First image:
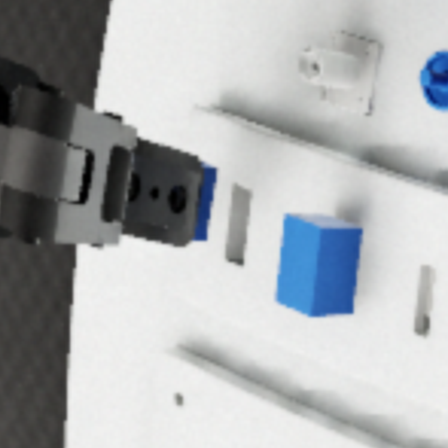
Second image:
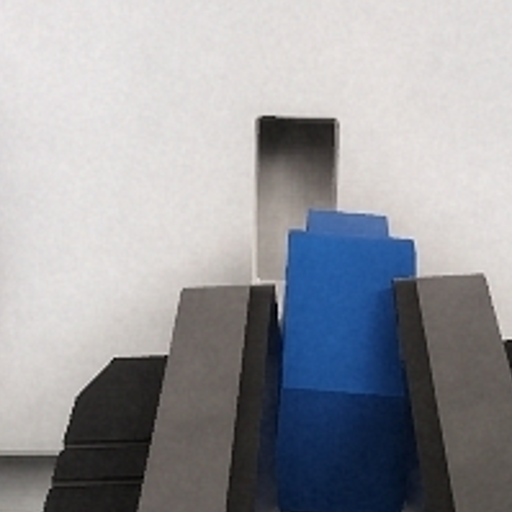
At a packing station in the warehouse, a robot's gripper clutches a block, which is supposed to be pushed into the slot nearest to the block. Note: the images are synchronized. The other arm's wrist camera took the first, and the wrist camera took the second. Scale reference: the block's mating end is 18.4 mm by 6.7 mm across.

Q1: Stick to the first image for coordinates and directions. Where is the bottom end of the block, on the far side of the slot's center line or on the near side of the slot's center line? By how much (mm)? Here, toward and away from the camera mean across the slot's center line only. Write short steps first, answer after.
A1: The first image: leading end at (203, 200), slot at (237, 225)
The second image: leading end at (337, 313), slot at (295, 220)
Let g be the gap along the axis, d the offset away from the first image's camera, and s the offset downward in the first image
s ≈ -5.7 mm
In the first image it looks 8.8 mm out along the axis: 0.71 g + 0.71 d + 0.01 s = 8.8
In the second image it looks 3.8 mm across the axis (right is positive): 0.97 d - 0.23 s = 3.8
Solving: g = 9.9 mm, d = 2.6 mm
Final answer: far side, 2.6 mm
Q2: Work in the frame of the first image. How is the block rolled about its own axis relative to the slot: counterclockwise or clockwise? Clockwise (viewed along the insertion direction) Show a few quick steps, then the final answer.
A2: Across its leading end, its midline runs from (198, 236) to (209, 163)
Matched to the slot, that would run from (200, 237) to (208, 163)
So it's rolled about 4° clockwise
Final answer: clockwise
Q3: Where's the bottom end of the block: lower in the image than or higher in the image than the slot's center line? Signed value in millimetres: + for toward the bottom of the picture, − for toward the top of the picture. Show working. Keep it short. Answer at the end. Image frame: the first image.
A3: Leading end at (203, 200), slot at (237, 225)
Gap along the axis ≈ 9.9 mm
Pushed straight in, it lands at (230, 201)
Its miss has a component of 23.3 px toward the top of the picture
Scale that way ≈ 4.06 px/mm
Offset = 23.3 / 4.06 = 5.7 mm
Final answer: -5.7
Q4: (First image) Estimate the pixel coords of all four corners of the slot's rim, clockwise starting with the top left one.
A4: (232, 183), (251, 190), (243, 267), (224, 259)
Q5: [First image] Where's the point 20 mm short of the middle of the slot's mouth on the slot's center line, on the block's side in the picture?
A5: (183, 223)
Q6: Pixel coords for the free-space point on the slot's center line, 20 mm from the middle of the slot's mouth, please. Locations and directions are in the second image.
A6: (294, 303)
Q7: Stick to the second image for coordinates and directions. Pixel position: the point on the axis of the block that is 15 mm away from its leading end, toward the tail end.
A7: (340, 389)
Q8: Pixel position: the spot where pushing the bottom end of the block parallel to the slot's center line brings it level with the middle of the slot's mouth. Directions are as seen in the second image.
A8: (335, 272)
